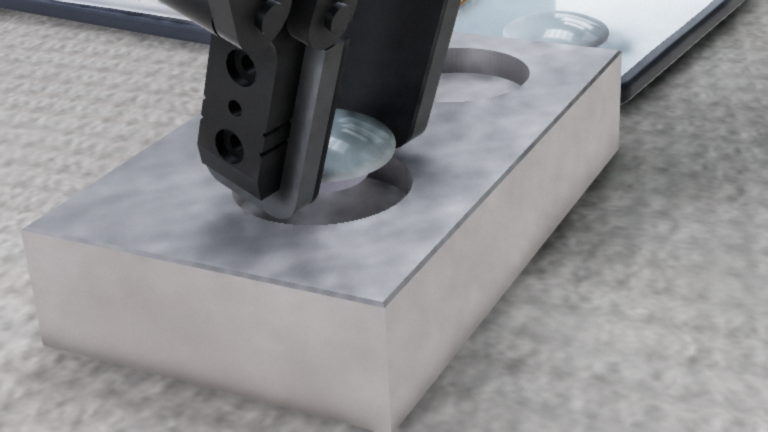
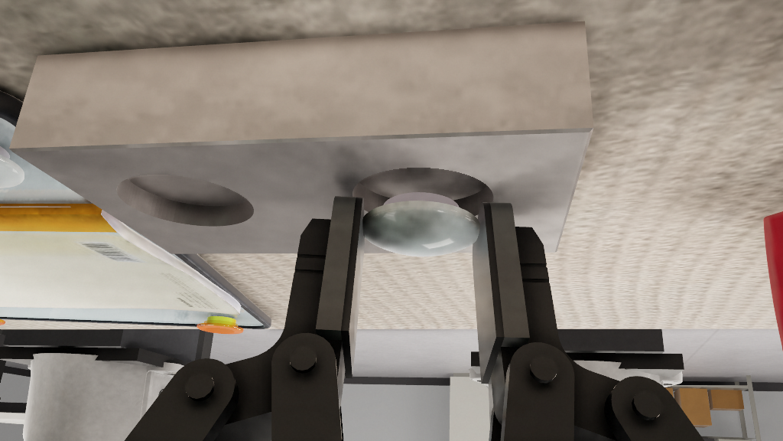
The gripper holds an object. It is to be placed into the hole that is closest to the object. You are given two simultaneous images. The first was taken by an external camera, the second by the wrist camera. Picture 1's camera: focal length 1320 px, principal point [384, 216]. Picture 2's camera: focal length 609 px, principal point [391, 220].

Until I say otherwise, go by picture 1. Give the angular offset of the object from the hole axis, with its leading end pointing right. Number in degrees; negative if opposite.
-2
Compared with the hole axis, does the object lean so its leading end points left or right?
left
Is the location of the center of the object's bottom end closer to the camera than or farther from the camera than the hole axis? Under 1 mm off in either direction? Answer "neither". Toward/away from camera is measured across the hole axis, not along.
neither
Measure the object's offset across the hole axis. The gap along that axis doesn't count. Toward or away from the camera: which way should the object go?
Toward the camera
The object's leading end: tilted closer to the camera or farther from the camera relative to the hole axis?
farther
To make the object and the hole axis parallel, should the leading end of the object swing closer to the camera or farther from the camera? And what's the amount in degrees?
closer, 2°
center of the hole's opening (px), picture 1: [322, 183]
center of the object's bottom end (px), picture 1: [319, 169]
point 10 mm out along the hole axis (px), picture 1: [318, 136]
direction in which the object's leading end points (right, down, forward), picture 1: [0.00, 0.88, 0.48]
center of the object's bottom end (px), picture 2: [421, 209]
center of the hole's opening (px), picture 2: [422, 198]
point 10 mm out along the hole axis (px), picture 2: [421, 236]
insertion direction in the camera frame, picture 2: [0.05, -0.93, 0.36]
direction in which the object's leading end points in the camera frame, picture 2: [0.05, -0.91, 0.41]
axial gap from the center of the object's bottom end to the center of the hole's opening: 2.7 mm
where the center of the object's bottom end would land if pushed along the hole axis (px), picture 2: [421, 199]
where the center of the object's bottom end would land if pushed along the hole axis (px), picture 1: [320, 182]
